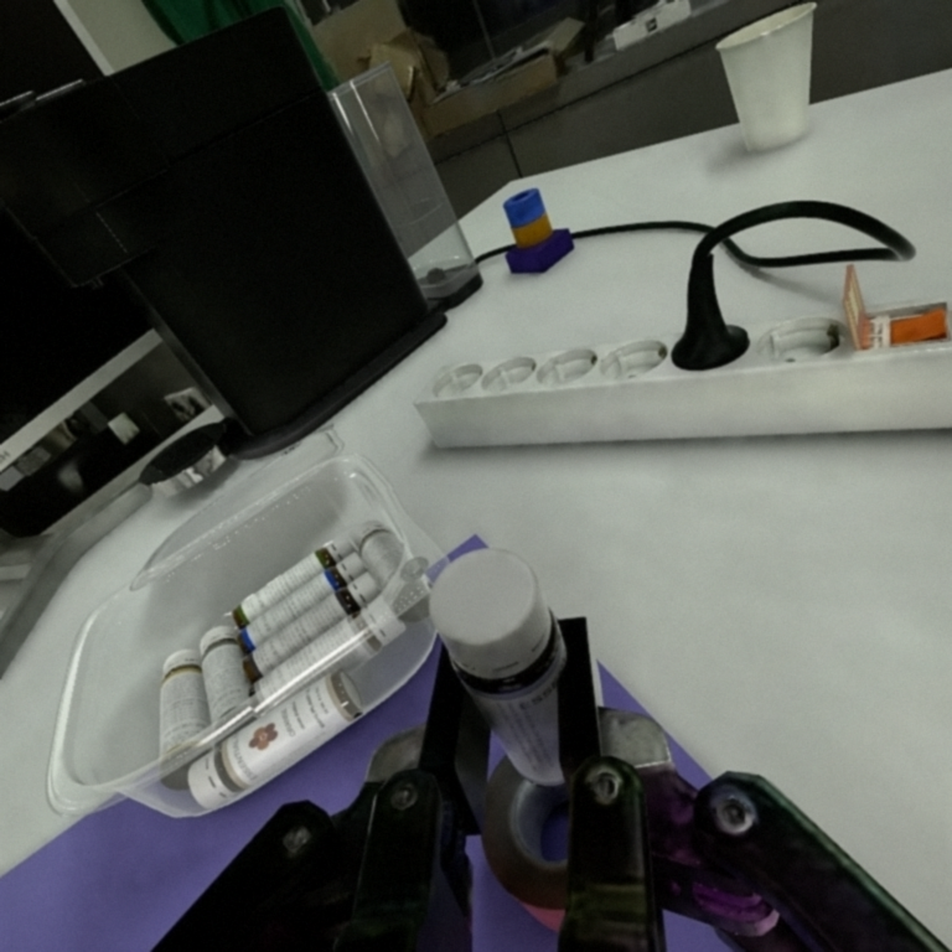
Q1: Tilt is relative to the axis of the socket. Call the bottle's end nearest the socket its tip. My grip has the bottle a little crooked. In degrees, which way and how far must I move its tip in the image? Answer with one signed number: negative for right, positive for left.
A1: -8°
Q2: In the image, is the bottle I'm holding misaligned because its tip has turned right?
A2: No
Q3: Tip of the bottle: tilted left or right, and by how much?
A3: Left by 8°
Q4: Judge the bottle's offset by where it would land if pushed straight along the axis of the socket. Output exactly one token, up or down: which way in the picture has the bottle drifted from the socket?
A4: up
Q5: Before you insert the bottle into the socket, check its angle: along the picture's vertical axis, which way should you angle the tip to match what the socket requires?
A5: Down
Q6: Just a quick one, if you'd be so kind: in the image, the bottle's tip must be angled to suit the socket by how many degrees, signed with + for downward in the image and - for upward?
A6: +7°
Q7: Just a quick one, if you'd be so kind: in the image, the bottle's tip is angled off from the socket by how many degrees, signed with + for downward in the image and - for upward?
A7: -7°
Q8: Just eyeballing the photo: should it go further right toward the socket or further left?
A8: It should go further left.
